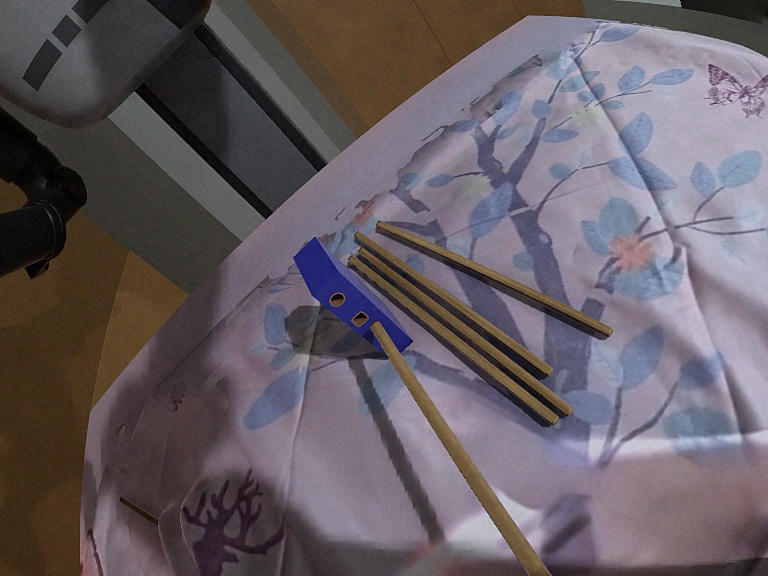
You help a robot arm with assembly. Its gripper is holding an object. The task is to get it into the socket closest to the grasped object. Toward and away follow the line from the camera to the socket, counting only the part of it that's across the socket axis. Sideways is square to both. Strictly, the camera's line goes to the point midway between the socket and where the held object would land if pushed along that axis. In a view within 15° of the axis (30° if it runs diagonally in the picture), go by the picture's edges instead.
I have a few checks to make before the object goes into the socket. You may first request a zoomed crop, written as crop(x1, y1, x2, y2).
crop(320, 270, 420, 370)
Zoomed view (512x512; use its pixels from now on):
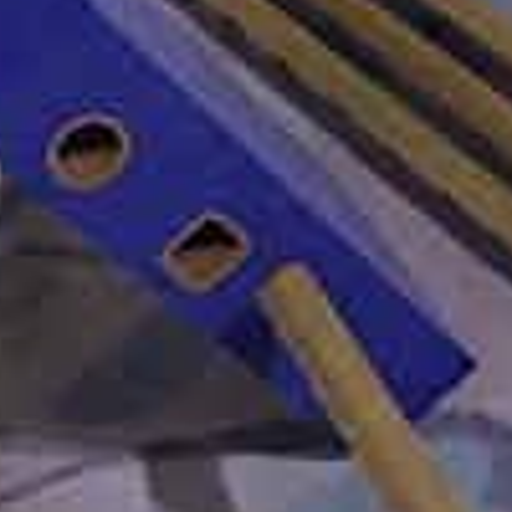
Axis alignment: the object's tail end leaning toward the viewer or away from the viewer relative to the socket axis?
Toward
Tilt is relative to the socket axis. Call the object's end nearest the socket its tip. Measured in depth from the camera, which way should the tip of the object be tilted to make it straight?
Toward the camera
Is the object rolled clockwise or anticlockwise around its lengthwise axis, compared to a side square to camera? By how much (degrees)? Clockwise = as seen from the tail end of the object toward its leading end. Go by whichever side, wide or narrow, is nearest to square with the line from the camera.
Can't tell exactly from this view: probably between 13° clockwise and 17° anticlockwise. I'd look again from closer, or from another side.
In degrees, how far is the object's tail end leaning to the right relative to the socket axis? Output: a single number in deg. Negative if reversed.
-1
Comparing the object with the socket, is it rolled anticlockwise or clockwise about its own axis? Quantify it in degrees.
Can't tell exactly from this view: probably between 15° clockwise and 15° anticlockwise. I'd look again from closer, or from another side.
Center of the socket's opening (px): (205, 252)
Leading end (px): (281, 282)
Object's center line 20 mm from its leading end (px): (353, 395)
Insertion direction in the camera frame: [-0.41, -0.51, 0.76]
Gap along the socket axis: 10 mm
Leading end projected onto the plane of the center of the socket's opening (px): (245, 229)
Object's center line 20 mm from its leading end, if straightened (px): (363, 401)
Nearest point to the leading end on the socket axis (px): (240, 306)
